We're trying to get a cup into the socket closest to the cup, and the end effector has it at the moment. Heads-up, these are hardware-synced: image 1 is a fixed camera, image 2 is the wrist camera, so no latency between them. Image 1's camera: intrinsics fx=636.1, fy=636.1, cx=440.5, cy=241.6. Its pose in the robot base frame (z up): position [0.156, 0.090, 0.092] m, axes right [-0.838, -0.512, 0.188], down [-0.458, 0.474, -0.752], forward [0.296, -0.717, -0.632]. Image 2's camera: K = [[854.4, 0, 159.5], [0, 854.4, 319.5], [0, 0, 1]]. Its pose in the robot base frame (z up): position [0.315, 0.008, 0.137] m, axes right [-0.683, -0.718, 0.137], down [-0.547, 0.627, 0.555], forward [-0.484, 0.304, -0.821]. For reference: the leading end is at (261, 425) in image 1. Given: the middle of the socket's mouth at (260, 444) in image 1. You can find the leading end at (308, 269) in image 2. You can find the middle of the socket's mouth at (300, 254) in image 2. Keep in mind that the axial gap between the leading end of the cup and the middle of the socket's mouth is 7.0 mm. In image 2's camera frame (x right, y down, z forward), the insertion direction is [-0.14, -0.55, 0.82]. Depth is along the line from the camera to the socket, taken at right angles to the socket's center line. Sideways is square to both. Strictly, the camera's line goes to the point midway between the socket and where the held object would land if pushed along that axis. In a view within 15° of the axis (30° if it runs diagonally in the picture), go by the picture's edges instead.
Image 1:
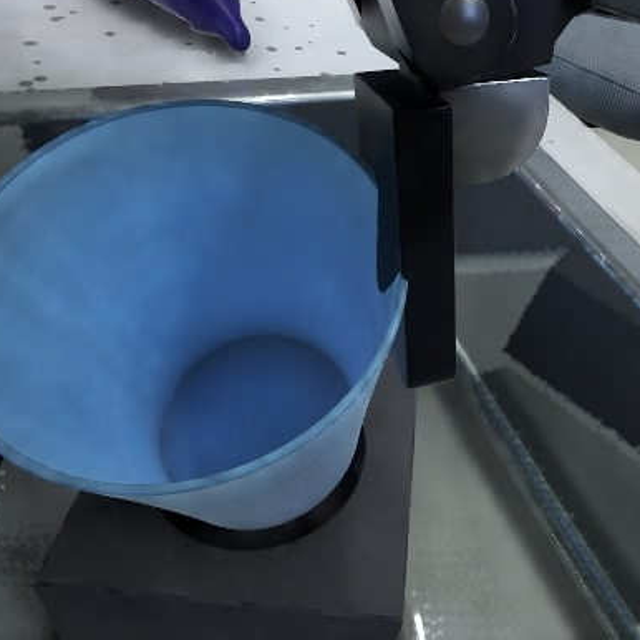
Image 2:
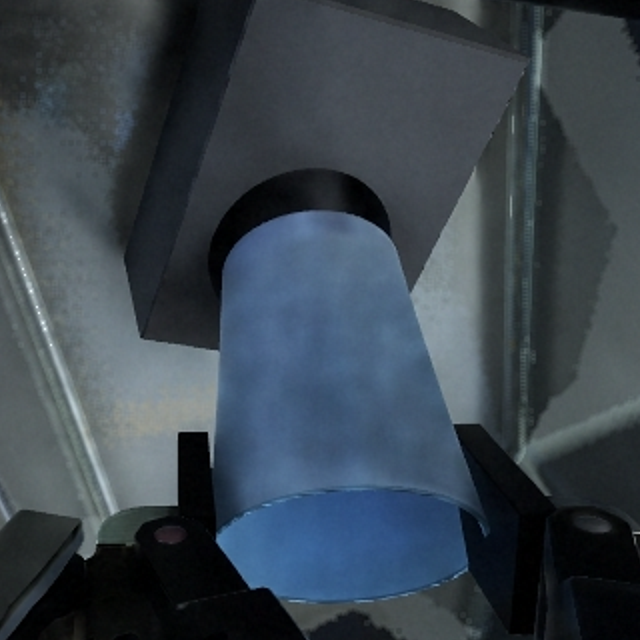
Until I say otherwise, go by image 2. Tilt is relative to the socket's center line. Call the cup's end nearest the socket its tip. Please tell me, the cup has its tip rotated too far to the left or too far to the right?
Too far to the right.
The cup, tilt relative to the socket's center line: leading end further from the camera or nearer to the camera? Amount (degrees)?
Nearer, 11°
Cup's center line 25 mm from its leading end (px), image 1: (242, 384)
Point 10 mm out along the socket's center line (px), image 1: (261, 416)
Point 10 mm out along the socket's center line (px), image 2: (312, 276)
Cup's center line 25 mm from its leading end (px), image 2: (320, 360)
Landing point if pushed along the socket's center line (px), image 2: (300, 254)
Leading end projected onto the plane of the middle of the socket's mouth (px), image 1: (260, 444)
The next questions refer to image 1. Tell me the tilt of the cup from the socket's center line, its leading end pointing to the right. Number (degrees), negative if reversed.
+7
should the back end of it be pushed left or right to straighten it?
right
